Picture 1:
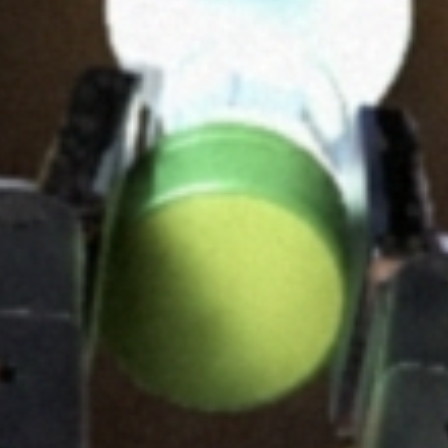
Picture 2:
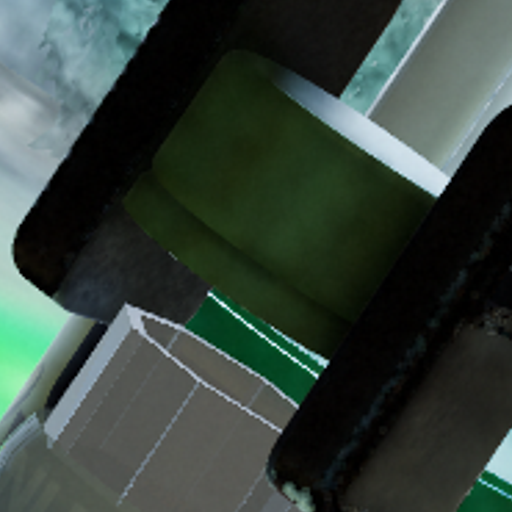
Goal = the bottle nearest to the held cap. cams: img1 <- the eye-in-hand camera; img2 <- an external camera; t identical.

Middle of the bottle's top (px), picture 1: (246, 192)
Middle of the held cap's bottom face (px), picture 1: (228, 232)
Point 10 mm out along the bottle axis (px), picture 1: (242, 231)
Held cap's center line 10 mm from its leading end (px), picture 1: (224, 274)
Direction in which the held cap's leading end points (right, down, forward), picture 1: [-0.05, -0.35, 0.93]
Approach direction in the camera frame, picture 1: [-0.04, -0.36, 0.93]
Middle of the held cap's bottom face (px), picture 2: (260, 295)
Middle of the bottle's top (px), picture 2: (233, 380)
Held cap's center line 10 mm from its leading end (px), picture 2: (328, 196)
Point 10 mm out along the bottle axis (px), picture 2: (300, 281)
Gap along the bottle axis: 7.3 mm
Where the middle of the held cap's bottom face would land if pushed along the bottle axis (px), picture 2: (211, 367)
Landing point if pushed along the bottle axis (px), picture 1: (231, 204)

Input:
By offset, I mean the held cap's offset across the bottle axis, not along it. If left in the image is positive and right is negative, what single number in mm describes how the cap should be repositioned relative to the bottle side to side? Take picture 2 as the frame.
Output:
-2.1 mm

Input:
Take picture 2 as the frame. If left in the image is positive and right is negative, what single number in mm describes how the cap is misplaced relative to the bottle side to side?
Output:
+2.1 mm

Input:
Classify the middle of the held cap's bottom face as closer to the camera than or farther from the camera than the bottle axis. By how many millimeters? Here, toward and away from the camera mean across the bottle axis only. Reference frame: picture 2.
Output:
0.8 mm closer

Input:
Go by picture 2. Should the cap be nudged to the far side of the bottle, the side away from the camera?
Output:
Yes

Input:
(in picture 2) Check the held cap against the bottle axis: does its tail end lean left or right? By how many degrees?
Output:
1° right

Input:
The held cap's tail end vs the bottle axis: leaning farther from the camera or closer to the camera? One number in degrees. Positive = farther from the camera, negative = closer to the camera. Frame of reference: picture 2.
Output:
1

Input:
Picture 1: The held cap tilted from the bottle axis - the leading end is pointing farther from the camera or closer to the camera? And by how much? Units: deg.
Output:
1° farther

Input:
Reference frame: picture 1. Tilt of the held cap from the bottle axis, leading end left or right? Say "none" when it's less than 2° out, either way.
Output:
none

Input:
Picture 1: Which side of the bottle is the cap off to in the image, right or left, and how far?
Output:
Left, 1.6 mm
